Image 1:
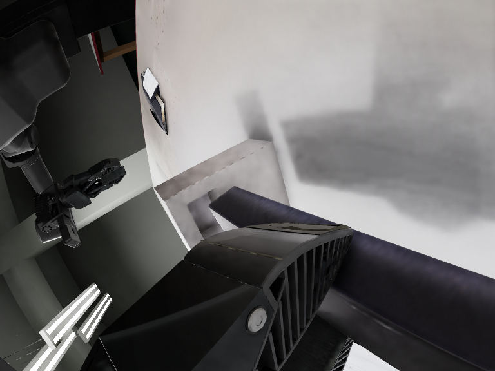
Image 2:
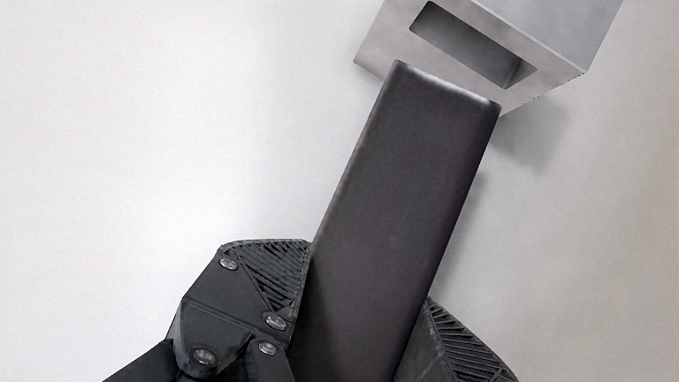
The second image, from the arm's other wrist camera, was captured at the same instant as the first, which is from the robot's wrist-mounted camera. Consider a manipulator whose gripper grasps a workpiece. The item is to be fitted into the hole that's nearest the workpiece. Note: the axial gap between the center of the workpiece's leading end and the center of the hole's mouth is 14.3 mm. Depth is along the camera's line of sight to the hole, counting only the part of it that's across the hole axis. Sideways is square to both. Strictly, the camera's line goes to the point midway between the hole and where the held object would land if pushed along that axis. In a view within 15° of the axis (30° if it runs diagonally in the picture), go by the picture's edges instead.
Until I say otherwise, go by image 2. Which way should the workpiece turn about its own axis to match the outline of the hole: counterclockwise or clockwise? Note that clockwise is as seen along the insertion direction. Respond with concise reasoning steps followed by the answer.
Across its leading end, its midline runs from x=390, y=69 to x=493, y=114
Matched to the hole, that would run from x=391, y=67 to x=490, y=116
So it's rolled about 7° counterclockwise
Final answer: Clockwise
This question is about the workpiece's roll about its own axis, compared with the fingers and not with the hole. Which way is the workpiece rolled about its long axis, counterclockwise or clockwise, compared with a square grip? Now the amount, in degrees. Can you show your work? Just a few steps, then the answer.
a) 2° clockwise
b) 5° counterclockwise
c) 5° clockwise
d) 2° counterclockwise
Across its leading end, its midline runs from x=390, y=69 to x=493, y=114
Square in the fingers, that would run from x=391, y=67 to x=491, y=116
So it's rolled about 5° counterclockwise
Final answer: b
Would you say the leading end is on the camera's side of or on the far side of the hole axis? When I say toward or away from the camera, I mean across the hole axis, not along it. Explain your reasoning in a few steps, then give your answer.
Image 2: leading end at x=441, y=92, hole at x=469, y=48
Image 1: leading end at x=235, y=219, hole at x=213, y=221
Let g be the gap along the axis, d the offset away from image 2's camera, and s the offset to the right in image 2
s ≈ -1.3 mm
In image 2 it looks 17.9 mm out along the axis: 0.87 g + 0.48 d = 17.9
In image 1 it looks -10.6 mm across the axis (down is positive): -0.98 d - 0.2 s = -10.6
Solving: g = 14.5 mm, d = 11.1 mm
Final answer: Far side
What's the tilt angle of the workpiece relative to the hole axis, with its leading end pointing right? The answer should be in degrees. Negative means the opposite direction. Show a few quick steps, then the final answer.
Leading end at x=441, y=92
50 mm back along its center line: x=389, y=215
If it were straight, that would be at x=376, y=209
The difference has a component of 13.8 px right
At about 2.86 px/mm, that's 13.8 / 2.86 = 4.8 mm
Its back end leans asin(4.8 / 50) = 6° that way, so its leading end points left
Final answer: -6
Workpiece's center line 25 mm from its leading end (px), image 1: x=254, y=231
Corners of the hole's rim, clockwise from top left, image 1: x=186, y=204, x=216, y=187, x=236, y=234, x=210, y=251
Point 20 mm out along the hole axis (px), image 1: x=226, y=231
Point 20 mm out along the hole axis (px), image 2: x=443, y=95
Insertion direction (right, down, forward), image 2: [0.49, -0.86, 0.15]
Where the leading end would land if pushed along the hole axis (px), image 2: x=459, y=60
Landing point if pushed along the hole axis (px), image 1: x=225, y=212
